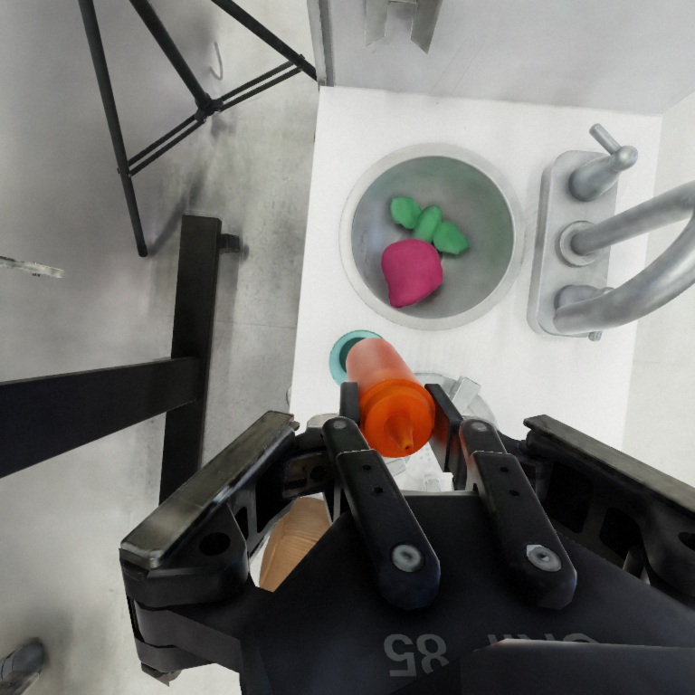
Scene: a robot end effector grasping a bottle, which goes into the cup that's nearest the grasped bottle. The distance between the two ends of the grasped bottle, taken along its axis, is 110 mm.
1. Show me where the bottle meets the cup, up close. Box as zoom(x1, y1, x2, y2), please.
zoom(250, 250, 460, 460)
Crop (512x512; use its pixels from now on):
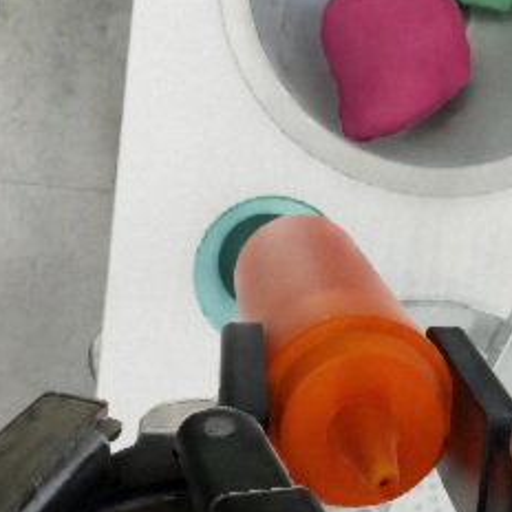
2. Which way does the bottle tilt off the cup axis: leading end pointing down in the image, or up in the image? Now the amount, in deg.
Up, 12°
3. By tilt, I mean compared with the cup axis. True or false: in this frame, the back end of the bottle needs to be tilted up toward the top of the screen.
True
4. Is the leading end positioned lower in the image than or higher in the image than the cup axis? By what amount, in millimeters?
Higher, 2 mm
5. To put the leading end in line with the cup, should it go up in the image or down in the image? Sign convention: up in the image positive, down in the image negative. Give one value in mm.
-2
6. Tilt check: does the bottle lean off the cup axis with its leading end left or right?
Left
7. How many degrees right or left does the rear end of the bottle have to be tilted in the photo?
4° left.
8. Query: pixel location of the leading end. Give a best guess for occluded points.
[299, 276]
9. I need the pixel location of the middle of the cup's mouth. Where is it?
[272, 275]
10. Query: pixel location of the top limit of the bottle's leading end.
[300, 212]
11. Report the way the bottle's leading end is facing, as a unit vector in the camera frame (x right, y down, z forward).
[-0.05, -0.23, 0.97]
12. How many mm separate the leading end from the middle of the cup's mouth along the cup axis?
Hard to tell when looking along the axis: about 19 to 47 mm. A side view would settle it.
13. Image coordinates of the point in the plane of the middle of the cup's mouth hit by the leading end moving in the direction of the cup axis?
[293, 268]
